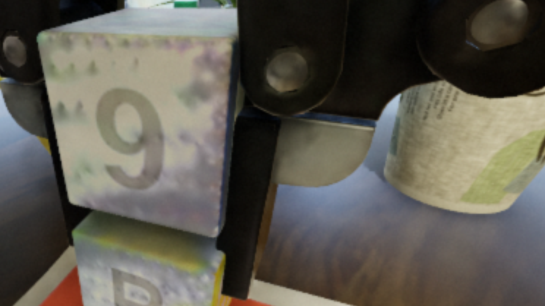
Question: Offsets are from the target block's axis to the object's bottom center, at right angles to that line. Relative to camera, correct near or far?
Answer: Near
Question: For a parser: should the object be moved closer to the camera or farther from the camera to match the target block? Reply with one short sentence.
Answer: It should be moved closer to the camera.
